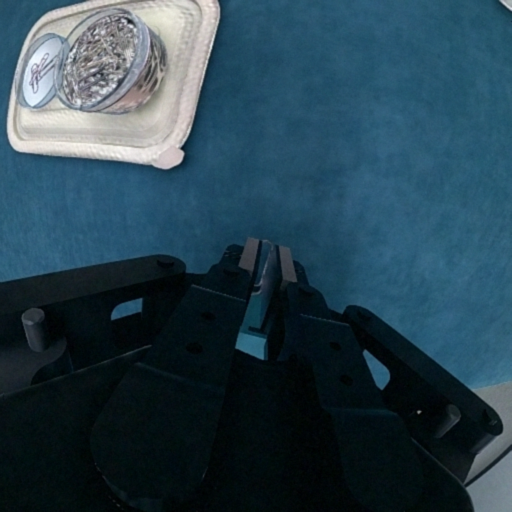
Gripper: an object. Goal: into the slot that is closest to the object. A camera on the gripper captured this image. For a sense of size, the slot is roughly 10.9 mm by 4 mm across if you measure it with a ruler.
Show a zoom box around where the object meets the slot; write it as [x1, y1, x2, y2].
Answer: [180, 220, 300, 340]
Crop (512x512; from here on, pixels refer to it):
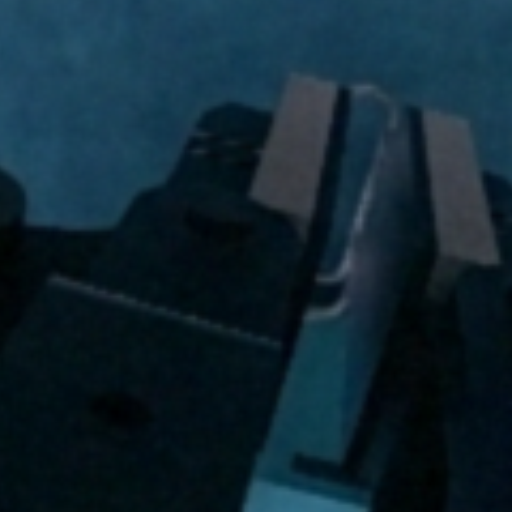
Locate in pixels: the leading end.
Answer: (310, 318)
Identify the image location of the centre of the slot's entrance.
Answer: (333, 472)
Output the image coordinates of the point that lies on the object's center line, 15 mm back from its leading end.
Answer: (344, 200)
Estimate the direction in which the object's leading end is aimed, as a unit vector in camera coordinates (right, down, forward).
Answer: [-0.26, 0.92, 0.30]
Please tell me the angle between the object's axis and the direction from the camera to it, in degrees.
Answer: 64
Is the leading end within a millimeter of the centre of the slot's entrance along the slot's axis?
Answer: no
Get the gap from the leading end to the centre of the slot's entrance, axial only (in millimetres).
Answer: 20.4
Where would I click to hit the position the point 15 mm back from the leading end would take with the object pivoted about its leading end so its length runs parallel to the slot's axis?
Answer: (344, 203)
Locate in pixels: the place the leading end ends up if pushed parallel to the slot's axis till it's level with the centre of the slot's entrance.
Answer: (268, 454)
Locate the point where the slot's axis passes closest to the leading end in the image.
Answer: (379, 337)
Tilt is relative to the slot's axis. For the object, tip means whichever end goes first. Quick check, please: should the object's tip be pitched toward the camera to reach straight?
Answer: No
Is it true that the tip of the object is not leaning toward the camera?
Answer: No
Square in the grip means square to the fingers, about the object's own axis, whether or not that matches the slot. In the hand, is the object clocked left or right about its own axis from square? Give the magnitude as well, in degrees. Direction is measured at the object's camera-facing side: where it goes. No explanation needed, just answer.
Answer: 13 degrees right
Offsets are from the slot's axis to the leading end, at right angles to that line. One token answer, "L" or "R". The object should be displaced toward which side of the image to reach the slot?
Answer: R
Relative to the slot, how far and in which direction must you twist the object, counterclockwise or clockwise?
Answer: Twist it 14° clockwise.
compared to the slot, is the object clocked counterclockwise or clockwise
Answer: counterclockwise
